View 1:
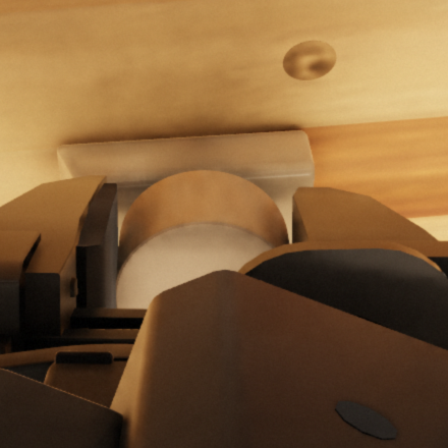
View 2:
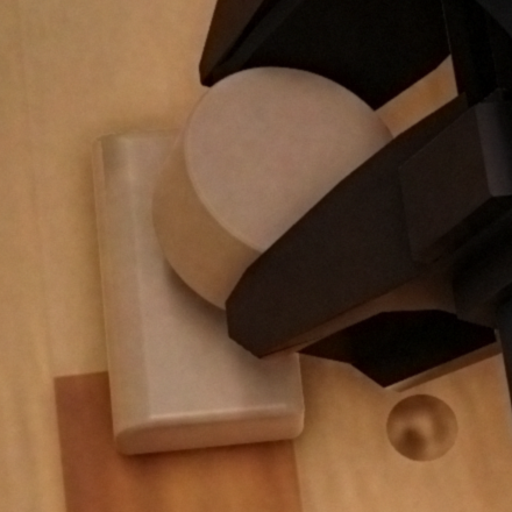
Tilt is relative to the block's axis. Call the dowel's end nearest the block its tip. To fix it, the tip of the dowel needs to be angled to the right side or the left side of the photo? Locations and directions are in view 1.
It needs to be angled to the left side.

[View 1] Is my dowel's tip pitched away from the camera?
Yes.

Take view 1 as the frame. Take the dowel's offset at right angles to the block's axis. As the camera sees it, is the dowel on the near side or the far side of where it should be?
the near side

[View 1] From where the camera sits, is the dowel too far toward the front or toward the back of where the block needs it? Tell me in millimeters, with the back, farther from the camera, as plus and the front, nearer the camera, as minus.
-7 mm
